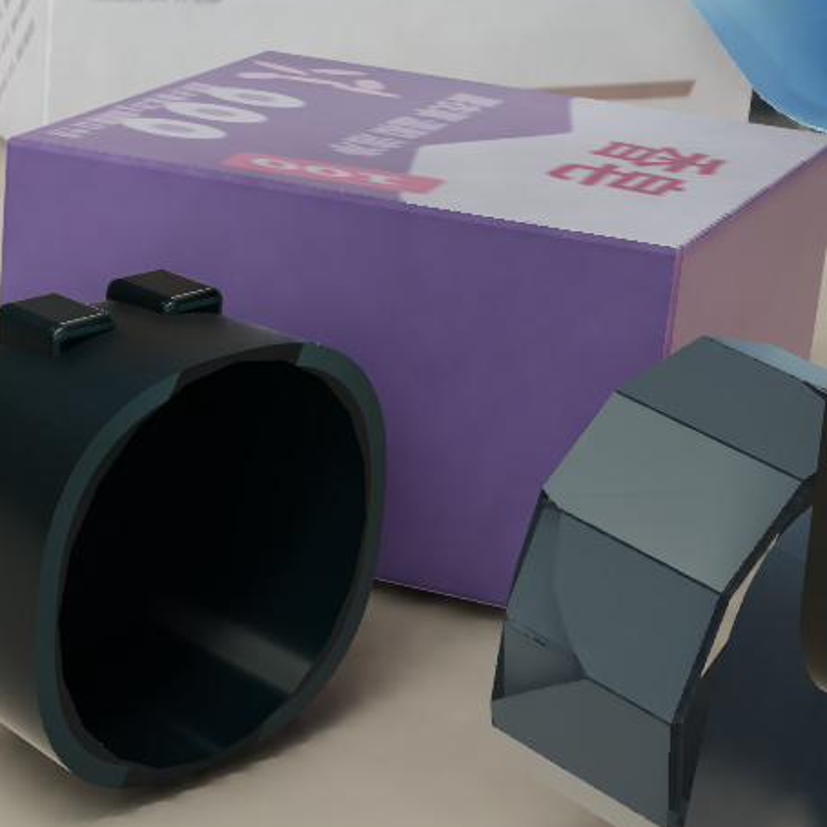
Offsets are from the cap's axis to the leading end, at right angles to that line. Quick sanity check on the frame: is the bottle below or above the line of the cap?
Above

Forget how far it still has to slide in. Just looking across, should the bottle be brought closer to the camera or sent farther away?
closer

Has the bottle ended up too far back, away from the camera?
Yes

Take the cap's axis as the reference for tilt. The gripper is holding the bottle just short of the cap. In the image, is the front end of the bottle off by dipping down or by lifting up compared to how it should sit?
up

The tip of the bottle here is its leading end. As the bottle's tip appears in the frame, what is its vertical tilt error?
Tip tilted up
